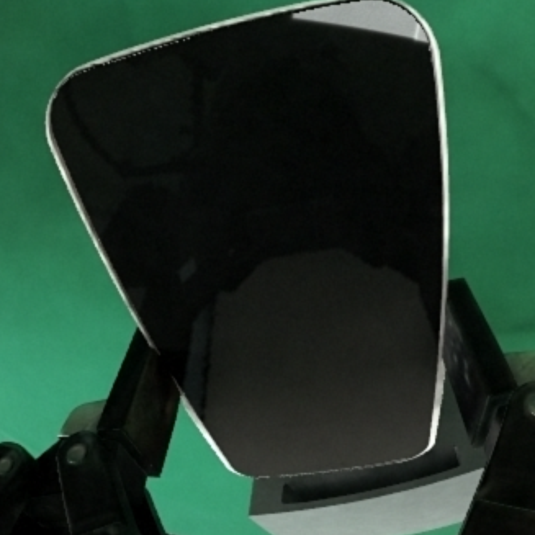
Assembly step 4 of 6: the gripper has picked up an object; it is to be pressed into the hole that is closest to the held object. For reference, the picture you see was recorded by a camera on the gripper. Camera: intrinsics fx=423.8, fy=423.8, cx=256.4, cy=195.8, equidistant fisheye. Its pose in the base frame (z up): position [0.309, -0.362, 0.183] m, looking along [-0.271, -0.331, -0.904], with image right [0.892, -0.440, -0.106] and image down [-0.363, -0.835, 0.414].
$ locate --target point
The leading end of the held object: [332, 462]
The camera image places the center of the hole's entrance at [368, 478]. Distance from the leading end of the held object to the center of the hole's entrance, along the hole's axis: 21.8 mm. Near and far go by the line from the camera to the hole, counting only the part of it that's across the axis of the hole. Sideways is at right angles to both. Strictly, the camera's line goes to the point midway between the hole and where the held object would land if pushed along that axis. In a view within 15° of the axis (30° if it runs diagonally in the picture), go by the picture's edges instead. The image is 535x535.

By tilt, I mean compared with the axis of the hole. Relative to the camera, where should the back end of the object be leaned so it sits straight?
Away from the camera
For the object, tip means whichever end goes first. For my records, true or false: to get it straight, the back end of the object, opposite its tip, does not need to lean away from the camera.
False
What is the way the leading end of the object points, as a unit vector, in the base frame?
[-0.23, -0.97, -0.08]
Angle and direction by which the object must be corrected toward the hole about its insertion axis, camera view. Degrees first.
2° clockwise
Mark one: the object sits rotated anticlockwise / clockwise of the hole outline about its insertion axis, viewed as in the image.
anticlockwise
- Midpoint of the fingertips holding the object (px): [300, 311]
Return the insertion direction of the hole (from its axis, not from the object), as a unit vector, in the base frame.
[0.00, -1.00, 0.00]
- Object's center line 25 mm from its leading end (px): [324, 432]
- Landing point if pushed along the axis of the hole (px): [349, 484]
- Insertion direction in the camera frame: [0.44, 0.83, 0.33]
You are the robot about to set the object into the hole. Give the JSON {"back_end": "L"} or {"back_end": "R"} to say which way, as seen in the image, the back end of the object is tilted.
{"back_end": "R"}
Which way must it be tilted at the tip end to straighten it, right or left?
right
